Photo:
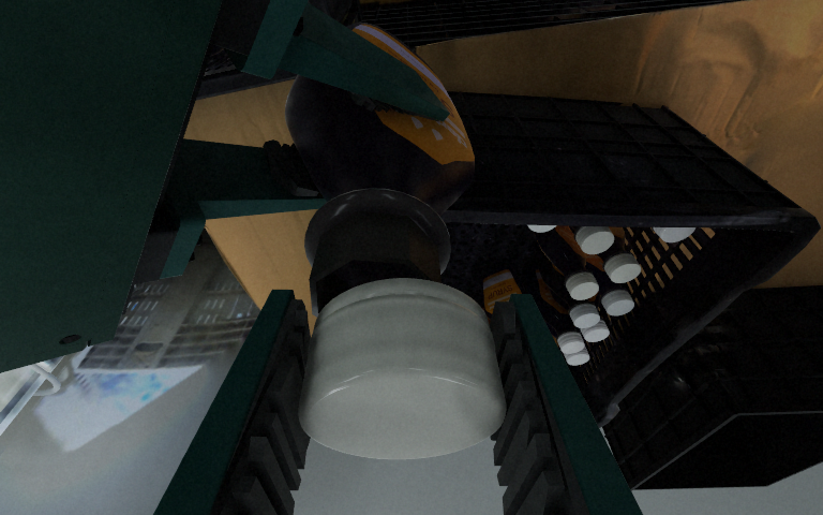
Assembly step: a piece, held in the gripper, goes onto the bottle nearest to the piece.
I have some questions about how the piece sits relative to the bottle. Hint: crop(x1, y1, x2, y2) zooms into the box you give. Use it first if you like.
crop(200, 180, 520, 500)
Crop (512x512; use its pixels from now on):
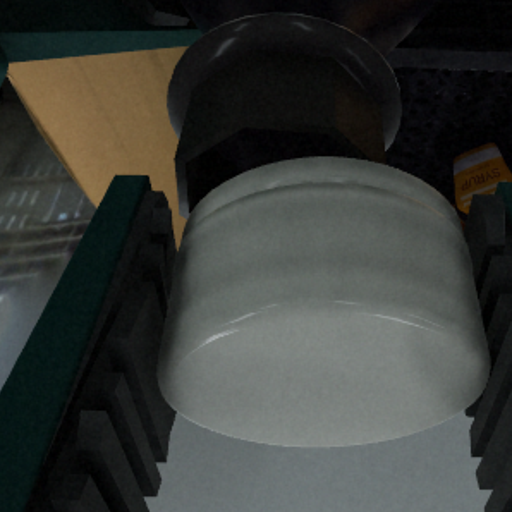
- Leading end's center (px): (323, 250)
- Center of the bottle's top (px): (281, 196)
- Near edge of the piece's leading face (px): (332, 153)
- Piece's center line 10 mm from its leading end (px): (324, 319)
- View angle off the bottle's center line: 51°
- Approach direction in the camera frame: [-0.01, -0.69, 0.73]
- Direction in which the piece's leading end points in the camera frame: [-0.03, -0.68, 0.73]
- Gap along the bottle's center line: 9 mm
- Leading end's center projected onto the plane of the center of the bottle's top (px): (324, 197)
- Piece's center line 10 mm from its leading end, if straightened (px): (323, 320)
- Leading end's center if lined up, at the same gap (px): (277, 249)
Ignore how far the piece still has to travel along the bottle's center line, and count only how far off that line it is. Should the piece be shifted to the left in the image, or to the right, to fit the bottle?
It should be shifted to the left.
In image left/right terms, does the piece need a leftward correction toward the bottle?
Yes
